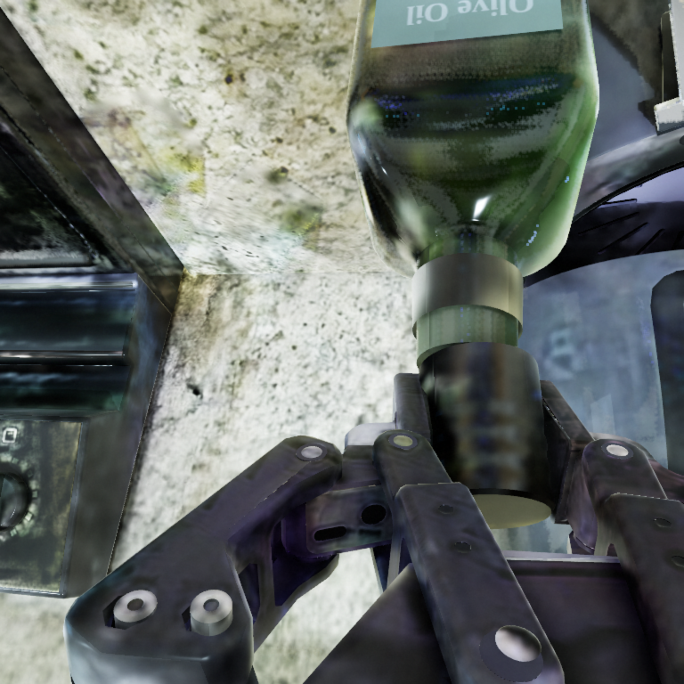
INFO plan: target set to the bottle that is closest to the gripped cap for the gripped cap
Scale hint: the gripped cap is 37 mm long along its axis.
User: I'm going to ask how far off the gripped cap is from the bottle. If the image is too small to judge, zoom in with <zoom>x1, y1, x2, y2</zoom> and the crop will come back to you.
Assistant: <zoom>330, 250, 620, 540</zoom>
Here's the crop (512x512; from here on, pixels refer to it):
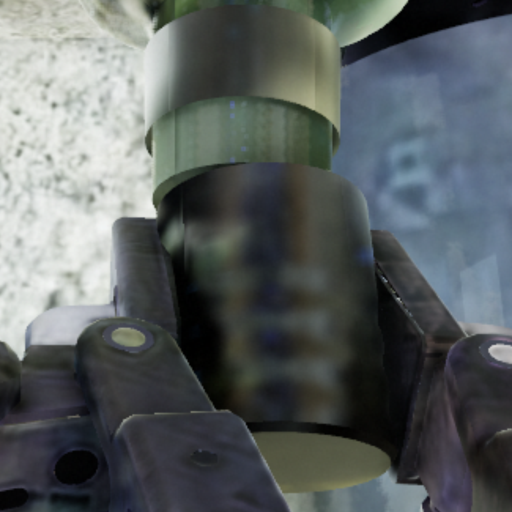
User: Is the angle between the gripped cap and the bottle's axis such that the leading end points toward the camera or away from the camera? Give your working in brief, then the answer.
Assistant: If it were straight, the gripped cap would be seen about 66° from end-on
It's seen about 62° from end-on
Its rear end leans 66 - 62 = 4° toward the camera, so its leading end points away from the camera
Answer: away
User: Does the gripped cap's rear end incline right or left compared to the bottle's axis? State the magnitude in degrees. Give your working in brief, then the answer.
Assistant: Leading end at [259, 215]
30 mm back along its center line: [272, 410]
If it were straight, that would be at [260, 415]
The difference has a component of 11.3 px right
At about 7.54 px/mm, that's 11.3 / 7.54 = 1.5 mm
Its rear end leans asin(1.5 / 30) = 3° that way, so its leading end points left
Answer: right, 3°
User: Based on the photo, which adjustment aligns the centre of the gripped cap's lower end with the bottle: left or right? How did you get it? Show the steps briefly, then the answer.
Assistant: Leading end at [259, 215], bottle at [240, 202]
Gap along the axis ≈ 4.0 mm
Pushed straight on, it lands at [259, 191]
Its miss has a component of 18.8 px right
Scale that way ≈ 6.67 px/mm
Offset = 18.8 / 6.67 = 2.8 mm
Answer: left
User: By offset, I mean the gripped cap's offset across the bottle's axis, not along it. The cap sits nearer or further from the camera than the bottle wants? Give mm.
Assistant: Nearer, 4.2 mm.
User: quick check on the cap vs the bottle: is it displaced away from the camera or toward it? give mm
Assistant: toward the camera, 4.2 mm
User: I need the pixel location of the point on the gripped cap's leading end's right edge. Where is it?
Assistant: [366, 211]
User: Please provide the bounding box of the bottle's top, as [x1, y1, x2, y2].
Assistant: [151, 162, 333, 237]
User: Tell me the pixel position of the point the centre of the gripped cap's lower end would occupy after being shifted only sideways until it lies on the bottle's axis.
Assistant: [240, 226]
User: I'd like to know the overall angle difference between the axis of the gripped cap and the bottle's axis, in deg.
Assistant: 5°
